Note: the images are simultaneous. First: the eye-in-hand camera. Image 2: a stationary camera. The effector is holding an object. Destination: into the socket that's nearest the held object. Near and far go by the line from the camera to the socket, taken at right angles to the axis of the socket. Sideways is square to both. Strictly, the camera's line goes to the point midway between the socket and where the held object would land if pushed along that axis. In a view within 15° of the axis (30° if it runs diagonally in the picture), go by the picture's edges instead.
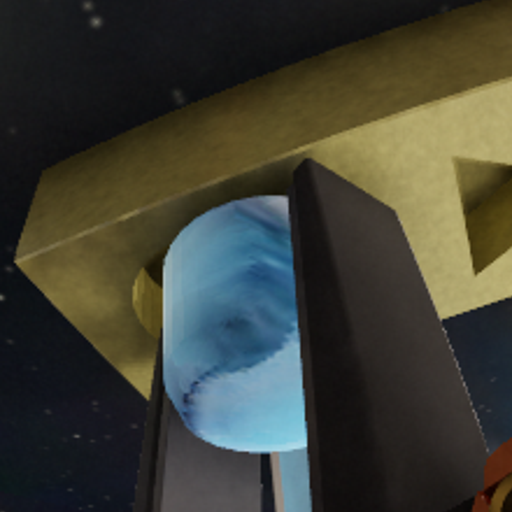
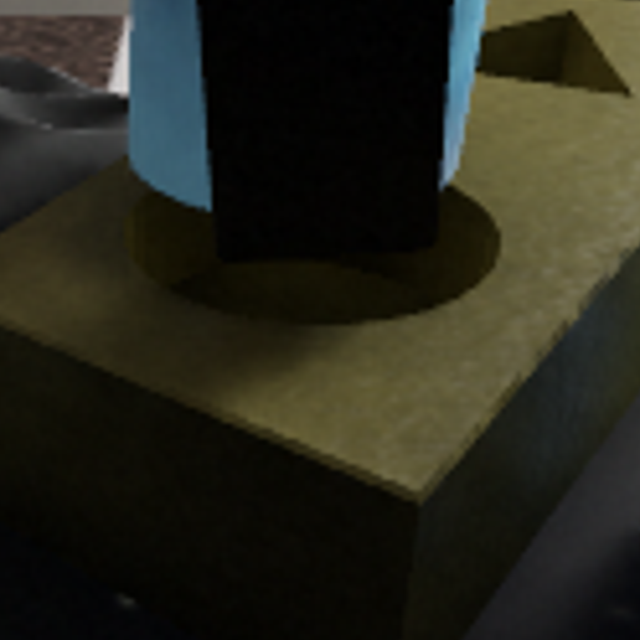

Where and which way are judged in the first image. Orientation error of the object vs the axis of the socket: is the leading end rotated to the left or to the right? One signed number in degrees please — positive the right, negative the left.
-1
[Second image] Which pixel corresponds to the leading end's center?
(285, 147)
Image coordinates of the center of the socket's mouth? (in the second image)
(301, 227)
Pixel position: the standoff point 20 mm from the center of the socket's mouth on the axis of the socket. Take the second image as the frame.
(312, 66)
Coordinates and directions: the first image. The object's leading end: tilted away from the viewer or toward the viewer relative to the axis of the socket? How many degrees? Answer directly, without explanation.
1° toward
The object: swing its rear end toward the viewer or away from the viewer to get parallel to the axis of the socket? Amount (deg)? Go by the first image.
1° toward
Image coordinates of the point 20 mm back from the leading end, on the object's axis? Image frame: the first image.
(274, 356)
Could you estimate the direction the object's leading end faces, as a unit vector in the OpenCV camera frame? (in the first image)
[-0.10, -0.72, 0.68]
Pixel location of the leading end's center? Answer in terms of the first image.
(262, 273)
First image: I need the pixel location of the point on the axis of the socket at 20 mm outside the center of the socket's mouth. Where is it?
(232, 377)
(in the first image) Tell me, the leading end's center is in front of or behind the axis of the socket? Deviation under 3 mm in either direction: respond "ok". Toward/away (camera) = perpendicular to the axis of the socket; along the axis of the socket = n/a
in front
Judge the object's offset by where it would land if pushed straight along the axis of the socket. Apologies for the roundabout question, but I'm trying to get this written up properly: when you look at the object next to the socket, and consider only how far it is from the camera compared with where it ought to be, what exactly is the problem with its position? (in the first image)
It's too close to the camera
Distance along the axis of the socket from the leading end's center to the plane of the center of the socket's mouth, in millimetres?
4 mm
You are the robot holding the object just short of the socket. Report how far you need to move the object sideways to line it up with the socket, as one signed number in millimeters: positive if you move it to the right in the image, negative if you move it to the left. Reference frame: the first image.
-8 mm
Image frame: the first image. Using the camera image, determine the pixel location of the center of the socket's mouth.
(227, 301)
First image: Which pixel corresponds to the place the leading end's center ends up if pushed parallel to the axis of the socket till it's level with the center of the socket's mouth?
(260, 259)
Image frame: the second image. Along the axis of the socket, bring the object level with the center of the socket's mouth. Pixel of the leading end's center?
(283, 175)
